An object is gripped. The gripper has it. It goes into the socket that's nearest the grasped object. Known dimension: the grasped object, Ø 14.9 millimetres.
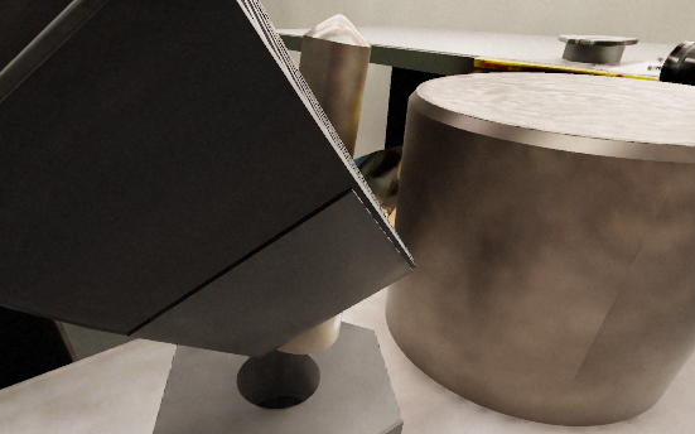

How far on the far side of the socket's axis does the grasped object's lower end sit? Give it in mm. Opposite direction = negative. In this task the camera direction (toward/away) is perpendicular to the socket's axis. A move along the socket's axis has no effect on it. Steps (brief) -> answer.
Bottom at [295, 324], socket at [278, 376]
Gap along the axis ≈ 12.7 mm
Pushed straight in, it lands at [297, 377]
Its miss has a component of 2.4 px nearer to the camera
Scale that way ≈ 3.85 px/mm
Offset = 2.4 / 3.85 = 0.6 mm
Final answer: -0.6

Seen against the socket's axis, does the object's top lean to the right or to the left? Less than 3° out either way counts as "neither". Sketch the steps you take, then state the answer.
Bottom at [295, 324]
30 mm back along its center line: [322, 144]
If it were straight, that would be at [288, 143]
The difference has a component of 33.7 px to the right
At about 7.68 px/mm, that's 33.7 / 7.68 = 4.4 mm
Its top leans asin(4.4 / 30) = 8° that way, so its bottom points to the left
Final answer: Right

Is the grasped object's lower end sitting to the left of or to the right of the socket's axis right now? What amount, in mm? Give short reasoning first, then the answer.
Bottom at [295, 324], socket at [278, 376]
Gap along the axis ≈ 12.7 mm
Pushed straight in, it lands at [297, 377]
Its miss has a component of 18.4 px to the right
Scale that way ≈ 5.33 px/mm
Offset = 18.4 / 5.33 = 3.5 mm
Final answer: 3.5 mm right

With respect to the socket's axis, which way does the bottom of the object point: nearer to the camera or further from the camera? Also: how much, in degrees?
1° nearer
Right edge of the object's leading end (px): [338, 327]
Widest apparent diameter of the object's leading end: 88 px
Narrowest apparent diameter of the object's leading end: 53 px
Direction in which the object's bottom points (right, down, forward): [-0.15, 0.82, 0.56]
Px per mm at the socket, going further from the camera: 3.8
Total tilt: 8°
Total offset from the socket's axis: 3.5 mm
